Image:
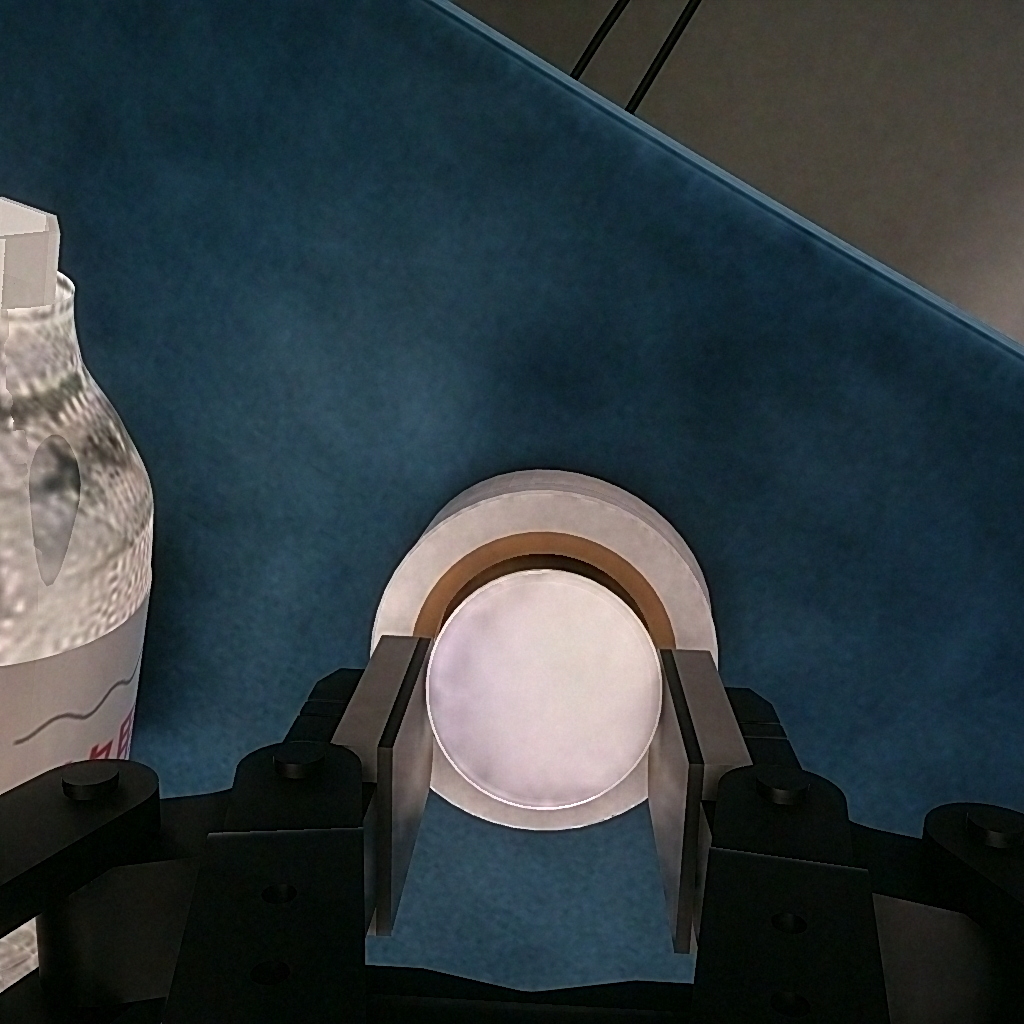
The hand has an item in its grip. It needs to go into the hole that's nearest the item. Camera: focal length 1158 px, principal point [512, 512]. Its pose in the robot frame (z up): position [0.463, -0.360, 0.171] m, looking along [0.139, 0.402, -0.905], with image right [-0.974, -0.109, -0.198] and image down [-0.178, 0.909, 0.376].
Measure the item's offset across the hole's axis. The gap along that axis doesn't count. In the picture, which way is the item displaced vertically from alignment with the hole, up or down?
Up
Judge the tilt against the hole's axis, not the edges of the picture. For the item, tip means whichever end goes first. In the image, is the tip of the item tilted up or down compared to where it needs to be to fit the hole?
down
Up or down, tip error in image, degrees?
Down 13°
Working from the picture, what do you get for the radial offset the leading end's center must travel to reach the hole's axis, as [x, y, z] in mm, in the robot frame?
[0.2, 0.6, 0.2]
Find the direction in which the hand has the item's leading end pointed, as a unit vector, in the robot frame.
[0.10, 0.50, -0.86]
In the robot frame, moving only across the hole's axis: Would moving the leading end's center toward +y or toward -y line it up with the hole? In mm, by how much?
+y, 1 mm
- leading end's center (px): [542, 684]
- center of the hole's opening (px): [542, 664]
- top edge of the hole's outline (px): [543, 553]
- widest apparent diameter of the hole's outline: 224 px
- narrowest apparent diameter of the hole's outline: 217 px
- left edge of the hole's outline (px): [431, 662]
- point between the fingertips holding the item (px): [541, 730]
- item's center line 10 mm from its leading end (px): [543, 686]
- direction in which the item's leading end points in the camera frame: [0.02, 0.12, 0.99]
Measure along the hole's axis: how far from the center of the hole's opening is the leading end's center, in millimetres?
Hard to tell when looking along the axis: probably 5 to 24 mm. A look from the side would help.
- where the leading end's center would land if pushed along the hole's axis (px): [545, 660]
